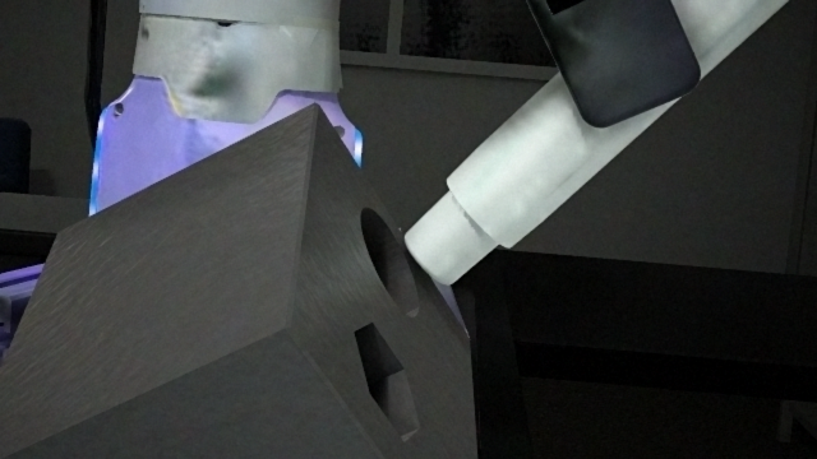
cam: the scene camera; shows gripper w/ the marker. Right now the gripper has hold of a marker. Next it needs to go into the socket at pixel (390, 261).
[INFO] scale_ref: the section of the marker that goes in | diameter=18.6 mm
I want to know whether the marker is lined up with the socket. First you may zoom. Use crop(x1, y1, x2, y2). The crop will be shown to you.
crop(300, 0, 740, 440)
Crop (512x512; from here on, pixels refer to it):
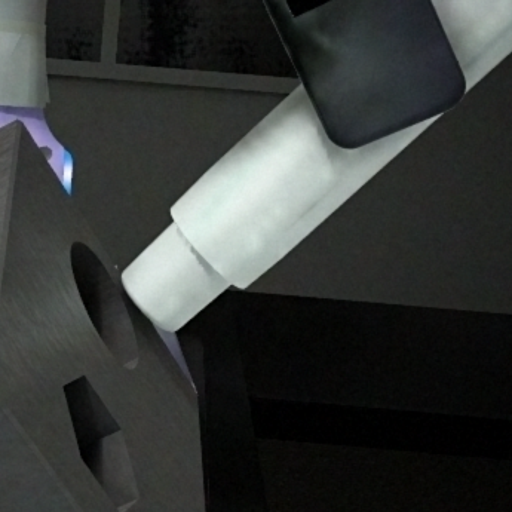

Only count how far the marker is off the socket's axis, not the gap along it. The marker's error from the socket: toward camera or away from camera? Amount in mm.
Away from camera, 15 mm.

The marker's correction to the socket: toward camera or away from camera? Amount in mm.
Toward camera, 15 mm.

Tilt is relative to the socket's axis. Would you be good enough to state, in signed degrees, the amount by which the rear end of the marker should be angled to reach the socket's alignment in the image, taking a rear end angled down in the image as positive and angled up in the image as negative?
+17°

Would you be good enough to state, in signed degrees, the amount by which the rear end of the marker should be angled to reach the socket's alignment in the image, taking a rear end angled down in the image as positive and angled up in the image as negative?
+17°
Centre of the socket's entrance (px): x=105, y=304
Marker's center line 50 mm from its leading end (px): x=372, y=96
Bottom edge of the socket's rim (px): x=134, y=368
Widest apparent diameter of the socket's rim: 139 px
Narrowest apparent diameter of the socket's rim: 37 px
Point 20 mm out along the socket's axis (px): x=219, y=251
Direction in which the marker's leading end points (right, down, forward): [-0.71, 0.66, 0.23]
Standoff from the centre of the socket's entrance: 2 mm
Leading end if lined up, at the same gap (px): x=117, y=298
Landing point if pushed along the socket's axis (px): x=134, y=309
